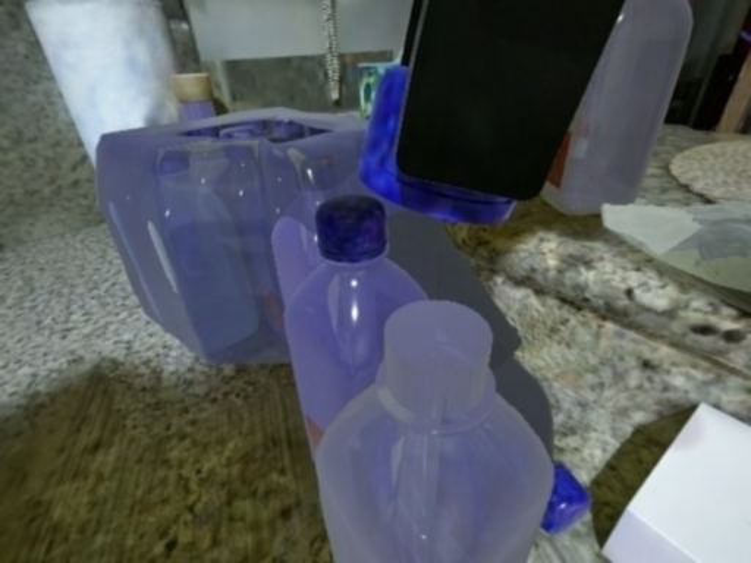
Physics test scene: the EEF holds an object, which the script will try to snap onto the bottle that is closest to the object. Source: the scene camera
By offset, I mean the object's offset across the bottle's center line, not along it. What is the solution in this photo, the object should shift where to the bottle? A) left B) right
B
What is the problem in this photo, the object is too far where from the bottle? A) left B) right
A
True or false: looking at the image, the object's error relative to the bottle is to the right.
False
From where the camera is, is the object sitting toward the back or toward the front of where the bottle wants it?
back
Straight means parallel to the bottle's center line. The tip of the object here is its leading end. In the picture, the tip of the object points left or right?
left
